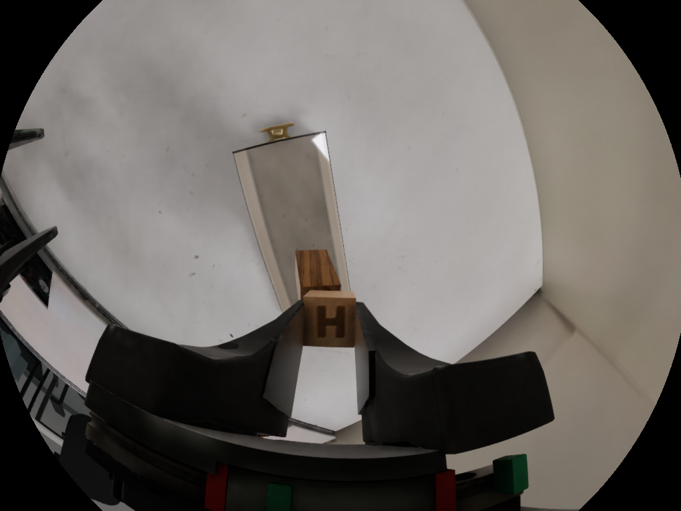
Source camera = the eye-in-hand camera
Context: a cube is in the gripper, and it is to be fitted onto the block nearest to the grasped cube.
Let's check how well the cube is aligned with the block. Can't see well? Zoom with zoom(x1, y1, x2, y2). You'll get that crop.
zoom(250, 250, 370, 370)
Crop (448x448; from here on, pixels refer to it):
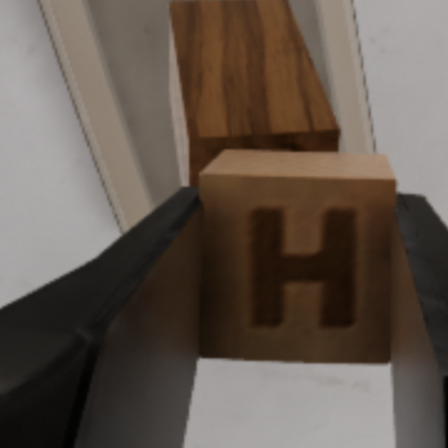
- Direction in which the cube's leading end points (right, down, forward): [0.00, 0.02, 1.00]
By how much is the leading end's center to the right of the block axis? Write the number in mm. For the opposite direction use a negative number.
5
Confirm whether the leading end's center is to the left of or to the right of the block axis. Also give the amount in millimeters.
Right, 5 mm
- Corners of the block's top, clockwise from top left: (187, 137), (342, 128), (331, 244), (190, 256)
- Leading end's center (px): (303, 231)
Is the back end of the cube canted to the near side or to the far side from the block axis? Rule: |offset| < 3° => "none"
Near side
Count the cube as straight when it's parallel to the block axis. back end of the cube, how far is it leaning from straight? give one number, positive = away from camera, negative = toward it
-31°
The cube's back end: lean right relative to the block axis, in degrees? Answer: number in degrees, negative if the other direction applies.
-7
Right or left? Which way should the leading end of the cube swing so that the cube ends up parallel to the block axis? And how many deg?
Left, 7°
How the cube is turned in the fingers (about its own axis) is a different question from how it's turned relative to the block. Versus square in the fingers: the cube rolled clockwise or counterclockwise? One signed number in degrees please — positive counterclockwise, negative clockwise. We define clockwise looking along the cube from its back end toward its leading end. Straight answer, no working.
1
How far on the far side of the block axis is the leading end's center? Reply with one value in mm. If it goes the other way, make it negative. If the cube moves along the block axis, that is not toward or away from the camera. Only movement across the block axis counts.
-1
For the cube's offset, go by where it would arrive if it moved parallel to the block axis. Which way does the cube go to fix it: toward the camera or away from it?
Away from the camera, 1 mm.
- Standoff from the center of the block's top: 15 mm
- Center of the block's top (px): (263, 195)
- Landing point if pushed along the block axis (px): (288, 182)
